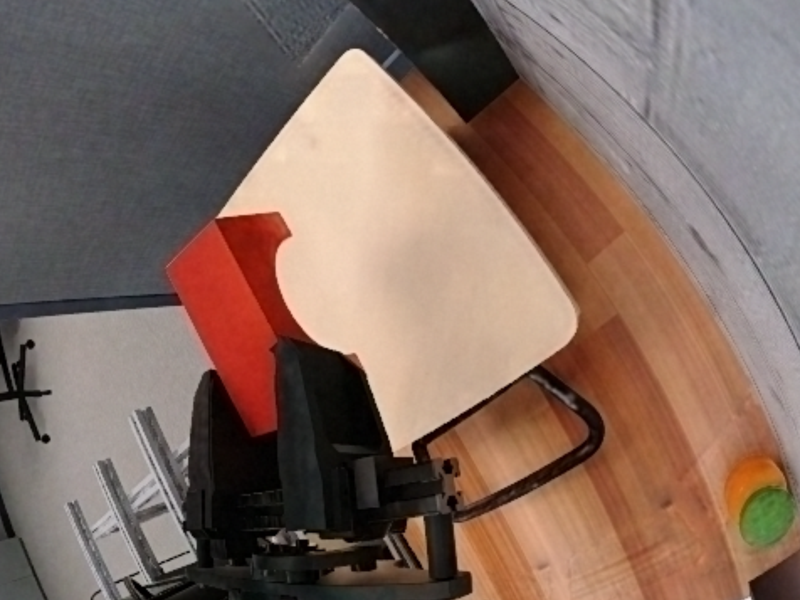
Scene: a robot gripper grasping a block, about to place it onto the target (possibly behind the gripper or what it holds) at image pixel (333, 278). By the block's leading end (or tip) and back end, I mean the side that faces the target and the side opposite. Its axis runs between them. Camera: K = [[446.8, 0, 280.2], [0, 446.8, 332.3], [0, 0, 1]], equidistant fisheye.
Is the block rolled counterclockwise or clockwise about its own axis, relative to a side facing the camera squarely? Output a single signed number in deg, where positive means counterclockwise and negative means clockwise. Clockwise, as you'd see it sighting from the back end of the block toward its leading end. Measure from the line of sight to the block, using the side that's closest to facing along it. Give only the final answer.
7
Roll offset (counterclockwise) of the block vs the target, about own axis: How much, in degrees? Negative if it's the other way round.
-10
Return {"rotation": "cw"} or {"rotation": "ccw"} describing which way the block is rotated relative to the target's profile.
{"rotation": "cw"}
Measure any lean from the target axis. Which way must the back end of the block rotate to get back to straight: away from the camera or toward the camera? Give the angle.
Away from the camera, 4°
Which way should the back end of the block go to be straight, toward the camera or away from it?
Away from the camera, by 4°.
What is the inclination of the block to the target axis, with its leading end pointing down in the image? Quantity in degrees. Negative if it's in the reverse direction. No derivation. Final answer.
-10
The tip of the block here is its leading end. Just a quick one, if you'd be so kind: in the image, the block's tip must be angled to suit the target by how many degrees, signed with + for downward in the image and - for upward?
+10°
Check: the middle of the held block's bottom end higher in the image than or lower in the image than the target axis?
Lower
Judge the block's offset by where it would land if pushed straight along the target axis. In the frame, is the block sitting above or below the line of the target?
Below
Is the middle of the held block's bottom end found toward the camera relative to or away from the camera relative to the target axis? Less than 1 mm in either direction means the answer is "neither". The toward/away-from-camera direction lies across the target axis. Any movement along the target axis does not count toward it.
Toward
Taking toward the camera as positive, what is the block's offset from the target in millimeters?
15.3 mm
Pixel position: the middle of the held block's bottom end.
(294, 310)
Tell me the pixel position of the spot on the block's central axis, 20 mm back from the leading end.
(255, 326)
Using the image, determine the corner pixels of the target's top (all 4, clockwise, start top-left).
(353, 41), (595, 338), (306, 498), (184, 251)
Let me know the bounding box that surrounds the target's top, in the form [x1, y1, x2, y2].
[184, 41, 595, 498]
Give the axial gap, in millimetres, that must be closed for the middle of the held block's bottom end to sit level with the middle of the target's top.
44.5 mm
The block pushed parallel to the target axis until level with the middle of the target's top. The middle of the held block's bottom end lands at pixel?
(364, 304)
